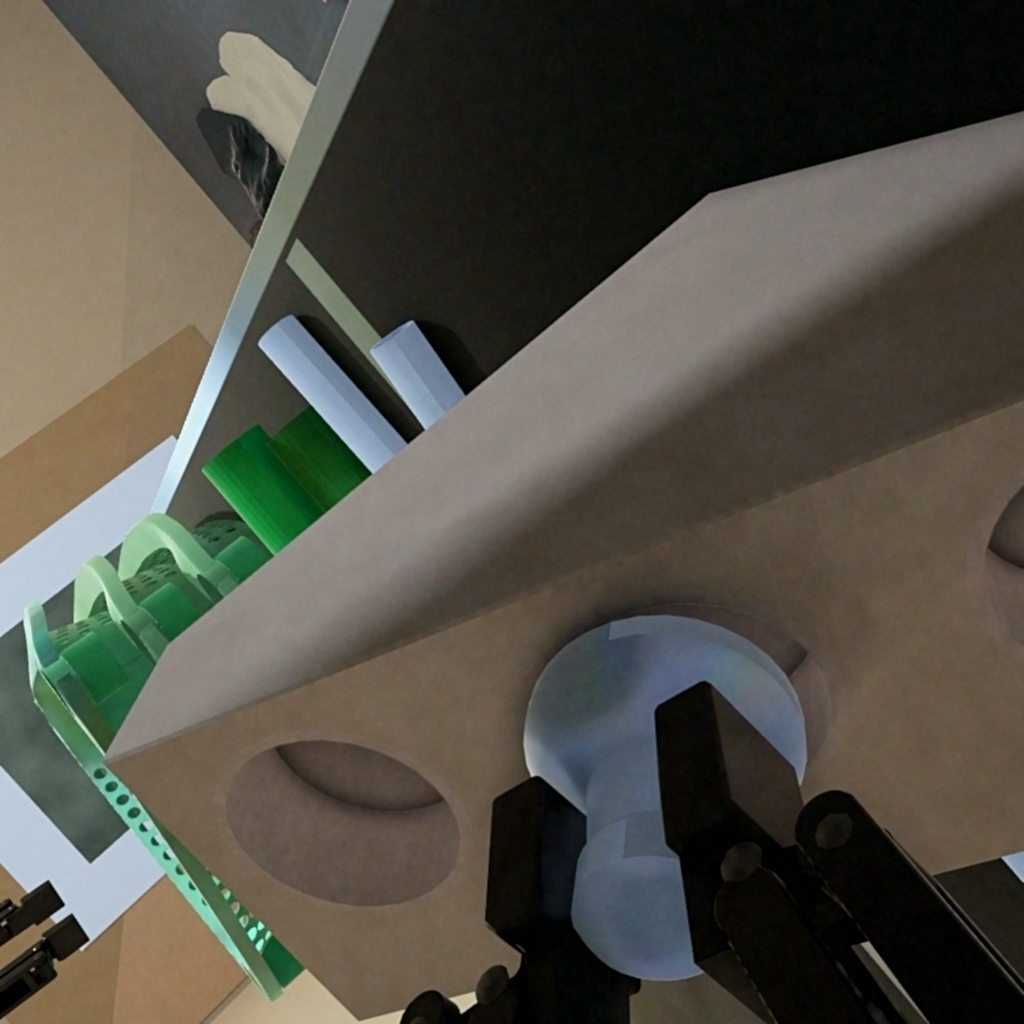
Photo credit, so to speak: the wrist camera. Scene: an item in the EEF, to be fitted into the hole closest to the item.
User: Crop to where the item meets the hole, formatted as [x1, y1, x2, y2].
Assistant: [394, 380, 1024, 1010]
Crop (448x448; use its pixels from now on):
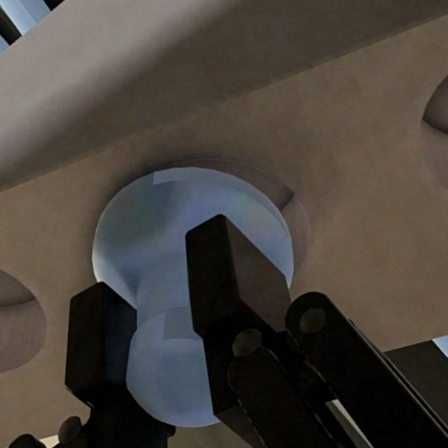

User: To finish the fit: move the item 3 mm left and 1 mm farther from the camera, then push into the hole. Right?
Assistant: No. That move goes the wrong way. Swing the item's tail end 7° farther from the camera, pivoting on its leading end. Move the item 3 mm right and 1 mm farther from the camera. Then guide it straight in.

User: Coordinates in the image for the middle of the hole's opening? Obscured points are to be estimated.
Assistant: (210, 235)

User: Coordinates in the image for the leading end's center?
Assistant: (191, 250)

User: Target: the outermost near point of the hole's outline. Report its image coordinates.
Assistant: (213, 158)

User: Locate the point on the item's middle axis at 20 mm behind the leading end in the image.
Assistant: (188, 327)

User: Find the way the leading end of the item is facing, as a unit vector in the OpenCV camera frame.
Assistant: [0.14, -0.45, 0.88]

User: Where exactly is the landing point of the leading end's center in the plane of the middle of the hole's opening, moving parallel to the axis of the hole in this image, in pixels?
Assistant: (192, 232)

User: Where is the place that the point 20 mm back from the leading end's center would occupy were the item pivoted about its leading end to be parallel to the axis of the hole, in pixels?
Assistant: (188, 337)
